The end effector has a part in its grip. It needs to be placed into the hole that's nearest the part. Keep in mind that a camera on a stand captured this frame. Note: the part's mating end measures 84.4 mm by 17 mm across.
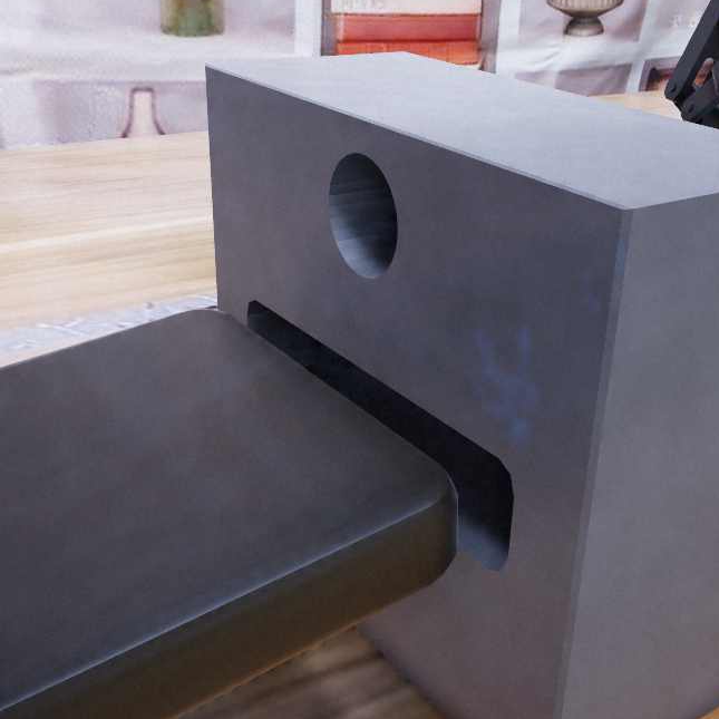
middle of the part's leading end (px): [330, 413]
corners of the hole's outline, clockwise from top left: [245, 293], [516, 470], [505, 582], [249, 383]
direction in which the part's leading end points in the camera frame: [0.80, -0.33, 0.51]
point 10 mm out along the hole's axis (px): [313, 431]
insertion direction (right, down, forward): [0.80, -0.24, 0.55]
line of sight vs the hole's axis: 60.5 degrees
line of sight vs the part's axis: 64.5 degrees
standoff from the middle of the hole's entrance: 10.0 mm
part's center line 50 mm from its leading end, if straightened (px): [50, 493]
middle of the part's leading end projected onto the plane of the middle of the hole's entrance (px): [377, 400]
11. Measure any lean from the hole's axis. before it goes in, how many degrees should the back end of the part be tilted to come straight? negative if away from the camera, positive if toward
+2.5°
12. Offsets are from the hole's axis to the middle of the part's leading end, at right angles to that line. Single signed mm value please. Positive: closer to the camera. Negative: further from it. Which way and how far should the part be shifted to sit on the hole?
-8.6
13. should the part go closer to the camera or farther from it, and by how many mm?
farther from the camera, 8.6 mm
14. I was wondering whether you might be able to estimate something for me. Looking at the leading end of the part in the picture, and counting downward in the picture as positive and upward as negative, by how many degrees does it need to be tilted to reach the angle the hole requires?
+5.0°
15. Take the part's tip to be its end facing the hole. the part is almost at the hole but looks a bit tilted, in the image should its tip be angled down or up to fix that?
its tip should be angled down.
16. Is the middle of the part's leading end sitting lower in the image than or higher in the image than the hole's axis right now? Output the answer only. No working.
higher
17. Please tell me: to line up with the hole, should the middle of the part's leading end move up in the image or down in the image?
down
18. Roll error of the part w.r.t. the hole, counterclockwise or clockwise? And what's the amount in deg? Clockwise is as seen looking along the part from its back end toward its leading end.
clockwise, 1.2 degrees
